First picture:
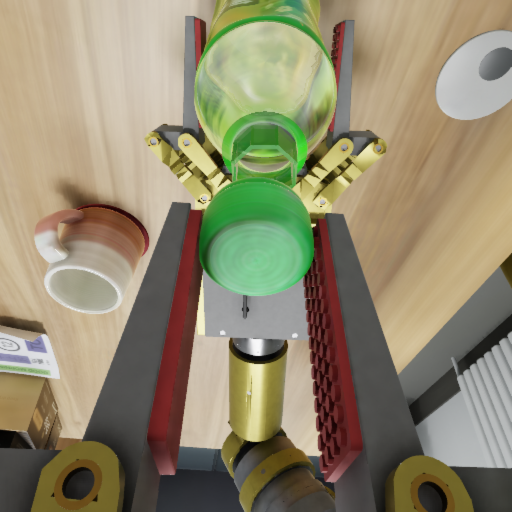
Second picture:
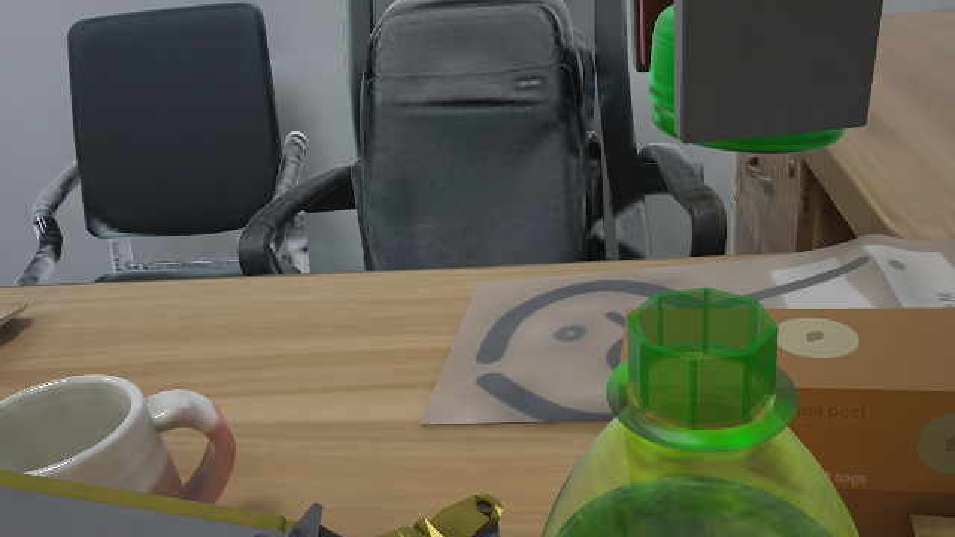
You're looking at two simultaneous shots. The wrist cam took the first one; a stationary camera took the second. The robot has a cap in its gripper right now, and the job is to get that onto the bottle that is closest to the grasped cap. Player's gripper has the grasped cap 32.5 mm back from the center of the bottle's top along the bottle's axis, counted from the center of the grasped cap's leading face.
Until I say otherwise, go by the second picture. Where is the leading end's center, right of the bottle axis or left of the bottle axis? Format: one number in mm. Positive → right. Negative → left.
6.2

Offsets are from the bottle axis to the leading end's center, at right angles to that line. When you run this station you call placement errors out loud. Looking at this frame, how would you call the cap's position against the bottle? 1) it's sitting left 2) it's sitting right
2

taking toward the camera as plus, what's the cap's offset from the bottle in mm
-4.2 mm

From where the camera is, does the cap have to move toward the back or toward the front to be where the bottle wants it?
front

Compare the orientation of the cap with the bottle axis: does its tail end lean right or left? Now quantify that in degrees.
6° right

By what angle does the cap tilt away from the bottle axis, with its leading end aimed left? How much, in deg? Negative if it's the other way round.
6
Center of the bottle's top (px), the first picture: (264, 174)
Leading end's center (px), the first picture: (256, 220)
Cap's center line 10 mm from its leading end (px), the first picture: (256, 242)
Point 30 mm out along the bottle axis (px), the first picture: (263, 232)
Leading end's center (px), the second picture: (744, 124)
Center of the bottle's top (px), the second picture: (700, 321)
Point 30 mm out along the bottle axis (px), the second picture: (702, 150)
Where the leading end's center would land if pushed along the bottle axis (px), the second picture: (738, 310)
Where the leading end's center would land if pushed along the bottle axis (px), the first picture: (258, 156)
